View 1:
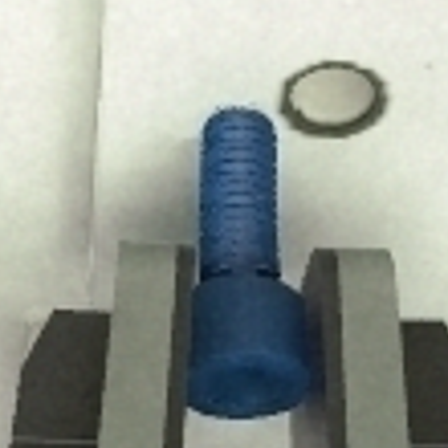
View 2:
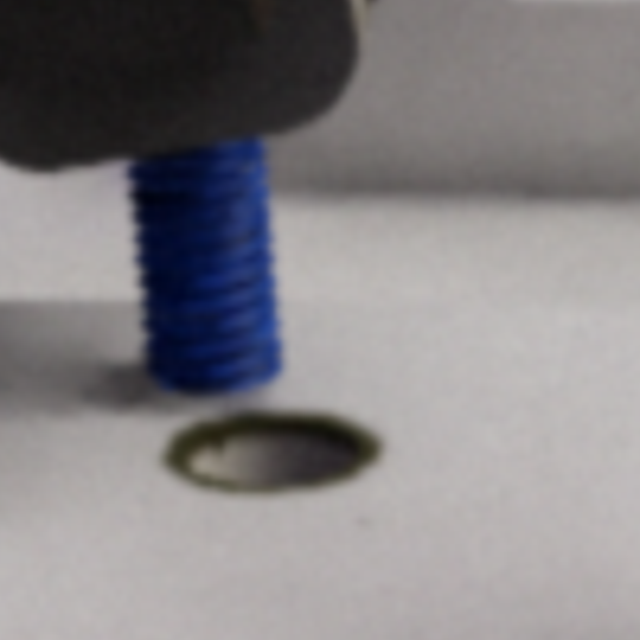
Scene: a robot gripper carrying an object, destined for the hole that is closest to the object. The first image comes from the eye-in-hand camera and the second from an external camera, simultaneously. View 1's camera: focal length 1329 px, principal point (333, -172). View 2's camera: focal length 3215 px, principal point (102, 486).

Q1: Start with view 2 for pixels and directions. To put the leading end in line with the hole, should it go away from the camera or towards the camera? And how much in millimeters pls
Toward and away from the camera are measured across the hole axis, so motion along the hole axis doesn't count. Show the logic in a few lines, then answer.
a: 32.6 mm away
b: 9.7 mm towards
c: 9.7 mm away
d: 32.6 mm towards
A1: View 2: leading end at (215, 373), hole at (271, 450)
View 1: leading end at (239, 130), hole at (332, 100)
Let g be the gap along the axis, d the offset away from view 2's camera, and s the offset to the right in view 2
s ≈ -3.1 mm
In view 2 it looks 4.6 mm out along the axis: 0.92 g + 0.4 d = 4.6
In view 1 it looks -9.9 mm across the axis (right is positive): -1.0 d + 0.05 s = -9.9
Solving: g = 0.8 mm, d = 9.7 mm
Final answer: b
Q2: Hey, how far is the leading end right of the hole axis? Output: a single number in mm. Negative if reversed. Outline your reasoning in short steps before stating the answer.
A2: Leading end at (215, 373), hole at (271, 450)
Gap along the axis ≈ 0.8 mm
Pushed straight in, it lands at (215, 385)
Its miss has a component of 53.9 px left
Scale that way ≈ 17.6 px/mm
Offset = 53.9 / 17.6 = 3.1 mm
Final answer: -3.1
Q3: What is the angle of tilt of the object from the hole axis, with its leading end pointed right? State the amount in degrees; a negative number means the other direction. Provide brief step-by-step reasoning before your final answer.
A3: Leading end at (215, 373)
10 mm back along its center line: (198, 211)
If it were straight, that would be at (209, 210)
The difference has a component of 11.0 px left
At about 17.58 px/mm, that's 11.0 / 17.58 = 0.6 mm
Its back end leans asin(0.6 / 10) = 3° that way, so its leading end points right
Final answer: 3
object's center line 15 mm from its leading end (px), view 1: (241, 258)
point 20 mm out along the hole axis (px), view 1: (345, 267)
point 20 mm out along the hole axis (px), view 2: (261, 103)
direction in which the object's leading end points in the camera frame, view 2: [0.11, 0.91, 0.41]
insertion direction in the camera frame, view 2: [0.05, 0.91, 0.40]
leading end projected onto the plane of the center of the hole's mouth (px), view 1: (239, 124)
